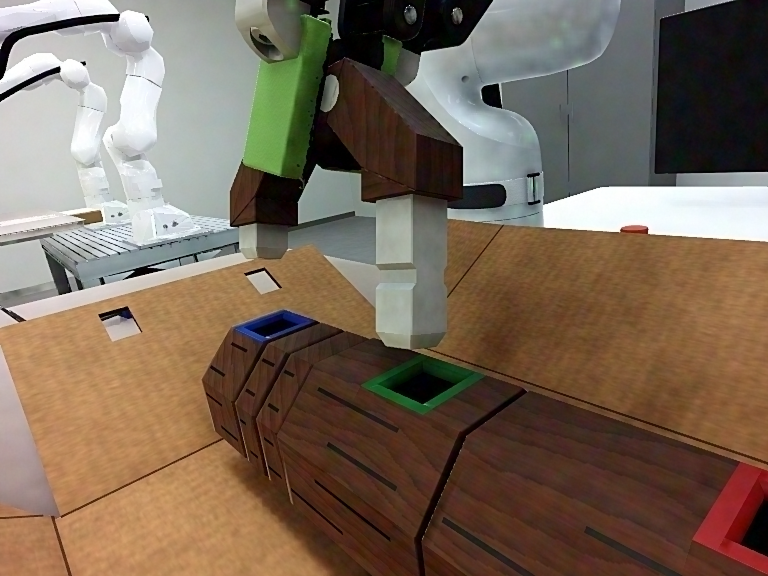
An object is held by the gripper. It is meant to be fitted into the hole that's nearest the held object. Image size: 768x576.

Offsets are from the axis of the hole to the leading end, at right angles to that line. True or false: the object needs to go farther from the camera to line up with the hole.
False

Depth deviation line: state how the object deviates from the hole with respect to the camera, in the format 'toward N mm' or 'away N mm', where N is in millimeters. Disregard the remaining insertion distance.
away 1.7 mm

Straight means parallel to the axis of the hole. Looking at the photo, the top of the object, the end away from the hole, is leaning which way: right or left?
right

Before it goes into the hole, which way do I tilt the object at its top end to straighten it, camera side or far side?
Camera side

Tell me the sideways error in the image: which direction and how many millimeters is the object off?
Left, 1.7 mm

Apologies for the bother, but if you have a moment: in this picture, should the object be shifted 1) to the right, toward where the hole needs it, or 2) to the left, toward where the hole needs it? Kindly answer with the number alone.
1

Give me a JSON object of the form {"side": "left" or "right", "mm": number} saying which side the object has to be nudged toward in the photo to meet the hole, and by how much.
{"side": "right", "mm": 1.7}
